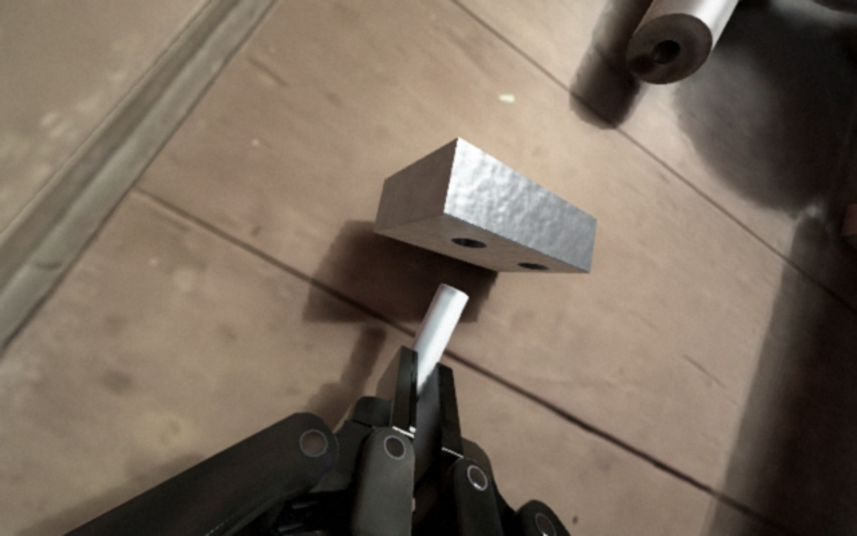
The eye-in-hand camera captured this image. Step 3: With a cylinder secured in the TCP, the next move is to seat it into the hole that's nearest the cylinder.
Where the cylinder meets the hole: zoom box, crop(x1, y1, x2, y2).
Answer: crop(360, 160, 570, 370)
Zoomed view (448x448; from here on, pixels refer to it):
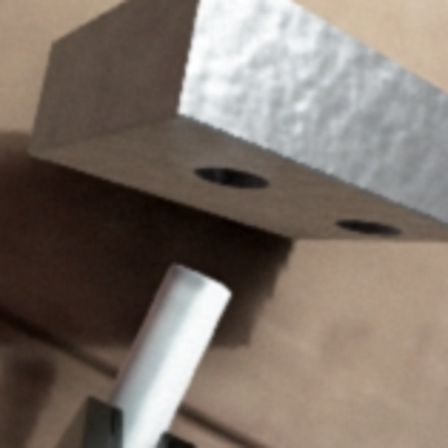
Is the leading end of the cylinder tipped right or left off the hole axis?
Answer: Right
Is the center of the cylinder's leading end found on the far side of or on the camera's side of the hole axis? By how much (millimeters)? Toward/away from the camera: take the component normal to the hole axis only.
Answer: Hard to tell from this view: somewhere between 0.0 mm and 10.0 mm to the far side. I'd look again from closer, or from another side.
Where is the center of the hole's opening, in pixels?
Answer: (231, 178)
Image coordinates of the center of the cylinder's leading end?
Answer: (201, 277)
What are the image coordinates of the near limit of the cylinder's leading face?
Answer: (201, 274)
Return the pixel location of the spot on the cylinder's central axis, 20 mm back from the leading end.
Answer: (154, 376)
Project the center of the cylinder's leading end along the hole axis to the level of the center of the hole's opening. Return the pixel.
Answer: (219, 181)
